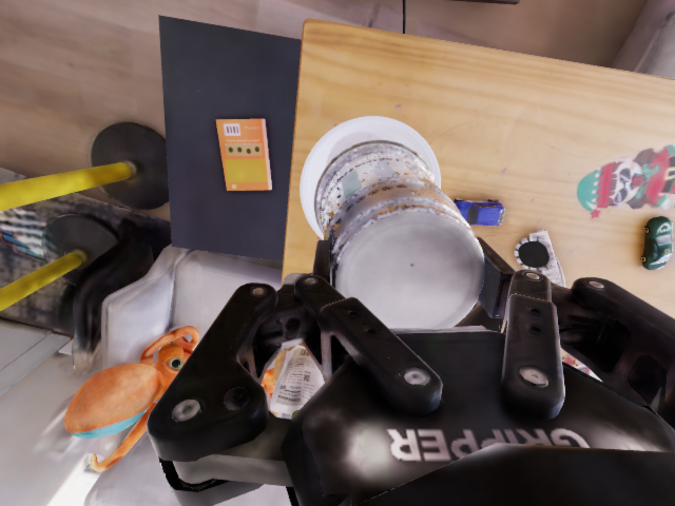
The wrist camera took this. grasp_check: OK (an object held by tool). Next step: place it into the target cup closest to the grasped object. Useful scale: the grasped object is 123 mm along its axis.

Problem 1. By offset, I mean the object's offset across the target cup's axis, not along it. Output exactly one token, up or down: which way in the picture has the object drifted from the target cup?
down
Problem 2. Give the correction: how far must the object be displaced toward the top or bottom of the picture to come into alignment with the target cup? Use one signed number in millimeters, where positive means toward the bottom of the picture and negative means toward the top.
-5 mm
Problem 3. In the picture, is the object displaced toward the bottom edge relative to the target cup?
Yes
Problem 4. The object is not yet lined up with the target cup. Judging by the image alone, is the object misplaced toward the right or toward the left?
Toward the right
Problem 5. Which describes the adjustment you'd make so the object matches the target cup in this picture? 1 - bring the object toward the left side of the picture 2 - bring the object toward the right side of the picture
1
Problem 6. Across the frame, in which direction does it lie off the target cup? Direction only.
right
